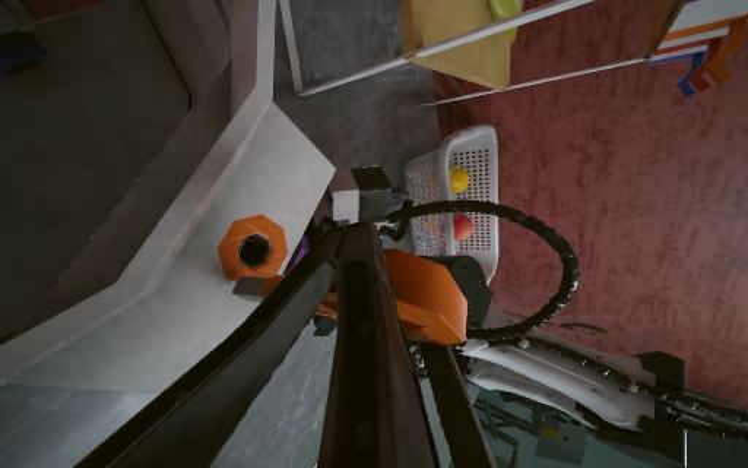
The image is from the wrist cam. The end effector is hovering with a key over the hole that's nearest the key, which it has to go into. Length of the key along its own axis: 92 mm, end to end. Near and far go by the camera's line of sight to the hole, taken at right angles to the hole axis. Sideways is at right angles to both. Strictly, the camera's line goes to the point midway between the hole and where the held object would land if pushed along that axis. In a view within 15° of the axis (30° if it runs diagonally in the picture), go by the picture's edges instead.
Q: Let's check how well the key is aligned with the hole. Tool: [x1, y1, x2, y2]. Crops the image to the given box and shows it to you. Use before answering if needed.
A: [160, 190, 340, 370]
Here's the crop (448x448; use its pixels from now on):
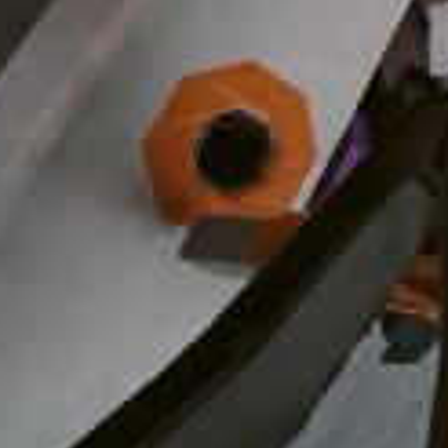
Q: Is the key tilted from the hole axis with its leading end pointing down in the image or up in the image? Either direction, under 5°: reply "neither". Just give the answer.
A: down
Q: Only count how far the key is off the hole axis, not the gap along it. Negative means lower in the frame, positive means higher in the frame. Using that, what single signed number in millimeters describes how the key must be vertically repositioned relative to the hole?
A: +17.4 mm
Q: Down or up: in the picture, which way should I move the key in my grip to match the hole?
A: up
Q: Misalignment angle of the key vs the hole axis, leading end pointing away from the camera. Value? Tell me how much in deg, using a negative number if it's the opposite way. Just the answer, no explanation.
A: -3
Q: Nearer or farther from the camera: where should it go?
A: farther
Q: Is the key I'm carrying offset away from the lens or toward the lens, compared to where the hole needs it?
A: It's offset toward the lens.
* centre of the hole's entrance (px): (238, 151)
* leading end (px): (197, 244)
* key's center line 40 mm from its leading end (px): (368, 259)
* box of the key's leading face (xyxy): [171, 217, 221, 270]
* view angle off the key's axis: 34°
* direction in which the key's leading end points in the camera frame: [-0.85, 0.05, 0.52]
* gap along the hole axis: 5.2 mm
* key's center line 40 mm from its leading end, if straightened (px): (339, 307)
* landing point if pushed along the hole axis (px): (183, 237)
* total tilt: 11°
